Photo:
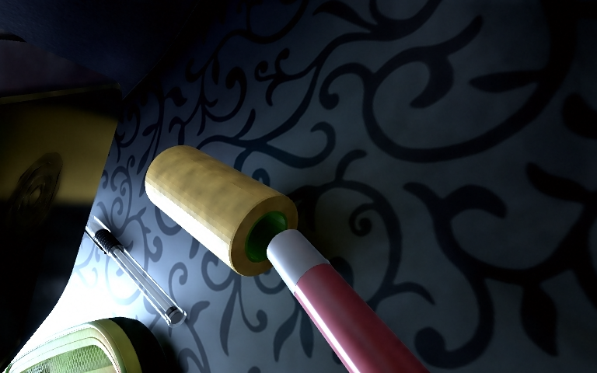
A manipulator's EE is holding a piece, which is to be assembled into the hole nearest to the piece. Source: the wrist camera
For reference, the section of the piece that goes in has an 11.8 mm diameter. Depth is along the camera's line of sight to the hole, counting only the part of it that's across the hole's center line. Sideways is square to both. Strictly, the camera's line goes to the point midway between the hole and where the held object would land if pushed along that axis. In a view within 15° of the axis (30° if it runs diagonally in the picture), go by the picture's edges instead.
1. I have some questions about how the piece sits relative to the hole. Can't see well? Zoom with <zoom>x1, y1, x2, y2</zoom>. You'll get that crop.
<zoom>140, 53, 460, 373</zoom>
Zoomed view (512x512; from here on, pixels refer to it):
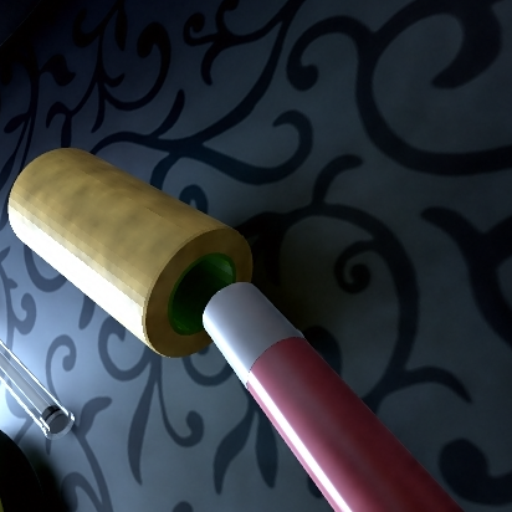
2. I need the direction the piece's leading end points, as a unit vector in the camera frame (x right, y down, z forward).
[-0.51, -0.45, 0.73]
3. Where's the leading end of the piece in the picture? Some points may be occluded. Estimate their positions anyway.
(229, 306)
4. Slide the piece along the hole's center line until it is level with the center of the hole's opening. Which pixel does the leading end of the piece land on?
(190, 280)
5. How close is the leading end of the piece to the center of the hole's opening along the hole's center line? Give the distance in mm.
10.4 mm
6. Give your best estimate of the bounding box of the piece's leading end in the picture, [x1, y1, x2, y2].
[199, 278, 257, 332]
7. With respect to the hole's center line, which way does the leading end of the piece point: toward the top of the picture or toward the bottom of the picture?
up
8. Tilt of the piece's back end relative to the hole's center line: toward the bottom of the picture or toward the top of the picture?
down
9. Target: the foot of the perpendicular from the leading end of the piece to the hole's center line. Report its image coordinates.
(241, 319)
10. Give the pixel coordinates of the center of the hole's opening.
(203, 294)
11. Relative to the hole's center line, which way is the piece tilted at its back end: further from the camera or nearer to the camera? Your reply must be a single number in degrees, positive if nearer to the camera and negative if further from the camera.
9
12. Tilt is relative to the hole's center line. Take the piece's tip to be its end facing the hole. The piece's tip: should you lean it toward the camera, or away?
toward
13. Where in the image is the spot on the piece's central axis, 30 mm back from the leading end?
(338, 439)
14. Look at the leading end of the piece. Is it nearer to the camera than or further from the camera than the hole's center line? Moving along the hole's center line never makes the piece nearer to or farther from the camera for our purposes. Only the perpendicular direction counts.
nearer
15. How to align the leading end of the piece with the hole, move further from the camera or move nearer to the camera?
further
